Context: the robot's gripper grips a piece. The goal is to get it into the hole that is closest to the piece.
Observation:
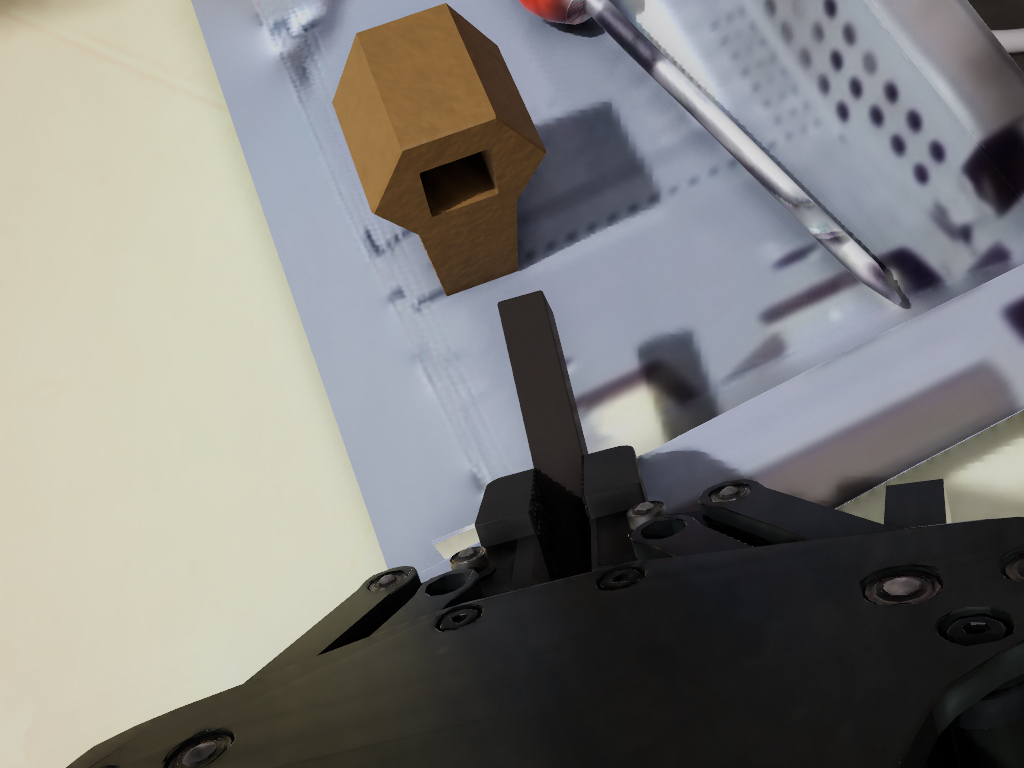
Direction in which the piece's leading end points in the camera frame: [-0.19, -0.90, 0.39]

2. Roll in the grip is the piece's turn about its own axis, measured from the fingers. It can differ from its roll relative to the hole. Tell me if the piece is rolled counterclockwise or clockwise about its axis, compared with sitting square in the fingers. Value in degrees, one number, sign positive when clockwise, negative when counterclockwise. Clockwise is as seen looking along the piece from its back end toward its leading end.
-1

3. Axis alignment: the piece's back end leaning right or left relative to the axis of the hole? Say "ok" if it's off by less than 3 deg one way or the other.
Left

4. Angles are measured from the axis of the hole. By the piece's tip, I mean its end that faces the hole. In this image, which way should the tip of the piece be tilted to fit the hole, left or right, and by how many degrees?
Left, 9 degrees
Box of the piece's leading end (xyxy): [496, 288, 553, 323]

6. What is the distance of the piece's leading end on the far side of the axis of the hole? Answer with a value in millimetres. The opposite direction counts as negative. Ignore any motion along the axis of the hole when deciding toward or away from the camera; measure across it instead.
-2

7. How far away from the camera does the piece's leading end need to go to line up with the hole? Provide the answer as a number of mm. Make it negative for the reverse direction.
2

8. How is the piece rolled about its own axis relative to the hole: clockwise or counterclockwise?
Counterclockwise

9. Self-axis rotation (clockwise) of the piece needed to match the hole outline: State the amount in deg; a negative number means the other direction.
10
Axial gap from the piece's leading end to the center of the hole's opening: 29 mm
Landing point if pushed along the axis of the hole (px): x=469, y=172
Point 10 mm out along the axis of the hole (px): x=478, y=228
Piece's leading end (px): x=525, y=306
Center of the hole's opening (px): x=460, y=183
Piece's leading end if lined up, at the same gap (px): x=515, y=317
